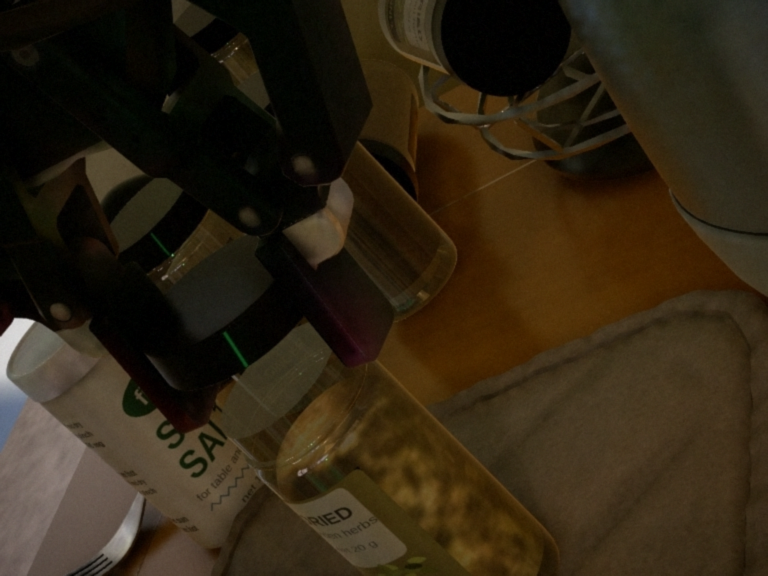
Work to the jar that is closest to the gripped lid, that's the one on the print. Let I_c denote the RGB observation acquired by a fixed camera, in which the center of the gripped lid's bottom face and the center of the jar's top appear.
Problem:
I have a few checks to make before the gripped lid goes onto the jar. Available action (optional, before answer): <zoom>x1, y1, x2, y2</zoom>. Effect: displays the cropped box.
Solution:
<zoom>100, 180, 400, 480</zoom>
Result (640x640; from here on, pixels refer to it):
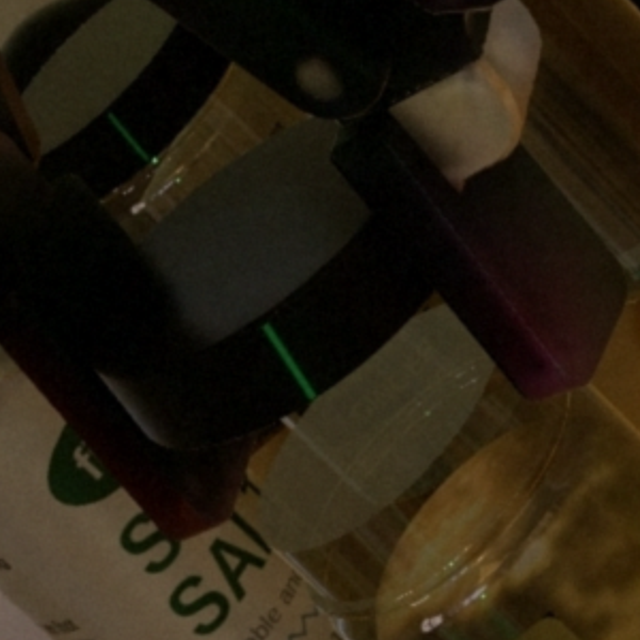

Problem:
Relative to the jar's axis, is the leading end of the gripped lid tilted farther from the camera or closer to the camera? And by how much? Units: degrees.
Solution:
1 degree farther

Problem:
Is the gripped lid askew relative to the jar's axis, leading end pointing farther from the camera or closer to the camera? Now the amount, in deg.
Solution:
1 degree farther

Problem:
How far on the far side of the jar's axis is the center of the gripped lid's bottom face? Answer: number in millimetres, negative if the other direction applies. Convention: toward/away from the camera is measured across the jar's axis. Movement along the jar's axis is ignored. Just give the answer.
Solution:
-4

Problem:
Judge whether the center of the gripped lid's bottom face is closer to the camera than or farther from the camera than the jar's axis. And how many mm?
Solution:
4 mm closer

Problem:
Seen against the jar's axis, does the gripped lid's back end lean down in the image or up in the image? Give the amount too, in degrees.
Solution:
7 degrees up

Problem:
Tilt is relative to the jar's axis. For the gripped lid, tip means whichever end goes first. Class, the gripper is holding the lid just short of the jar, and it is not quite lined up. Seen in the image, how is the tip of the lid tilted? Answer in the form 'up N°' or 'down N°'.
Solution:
down 7°
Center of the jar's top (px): (376, 423)
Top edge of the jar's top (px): (489, 305)
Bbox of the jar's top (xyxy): [256, 300, 498, 550]
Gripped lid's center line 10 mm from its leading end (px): (251, 239)
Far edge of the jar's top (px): (331, 379)
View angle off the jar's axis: 66 degrees
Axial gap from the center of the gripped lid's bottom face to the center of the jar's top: 17 mm
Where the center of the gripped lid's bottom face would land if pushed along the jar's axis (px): (412, 410)
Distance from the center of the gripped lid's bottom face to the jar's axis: 6 mm
